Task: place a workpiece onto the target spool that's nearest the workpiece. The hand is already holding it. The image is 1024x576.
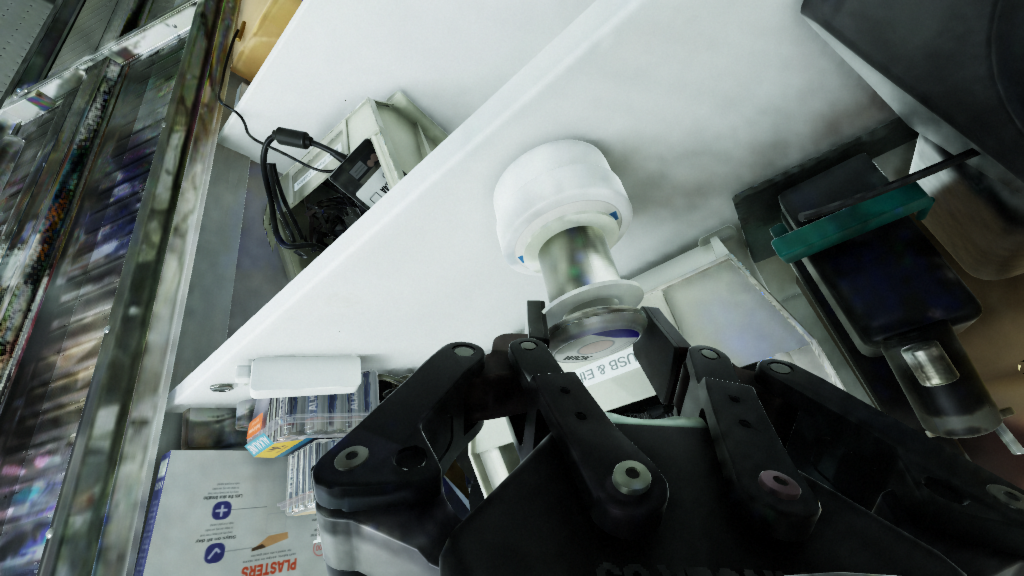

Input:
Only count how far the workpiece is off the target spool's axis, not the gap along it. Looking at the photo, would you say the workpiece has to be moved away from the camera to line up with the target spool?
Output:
No
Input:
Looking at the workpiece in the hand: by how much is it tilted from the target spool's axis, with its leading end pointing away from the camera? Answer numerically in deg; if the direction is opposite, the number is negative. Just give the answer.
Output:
-0.1
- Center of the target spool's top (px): (591, 312)
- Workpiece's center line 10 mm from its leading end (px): (594, 344)
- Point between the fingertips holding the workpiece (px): (587, 323)
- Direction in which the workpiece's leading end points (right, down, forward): [-0.20, -0.87, 0.46]
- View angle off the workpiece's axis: 70.2°
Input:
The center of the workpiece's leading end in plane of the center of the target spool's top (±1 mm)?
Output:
Yes
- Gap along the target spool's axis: 0.8 mm
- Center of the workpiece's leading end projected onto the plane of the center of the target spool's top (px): (587, 319)
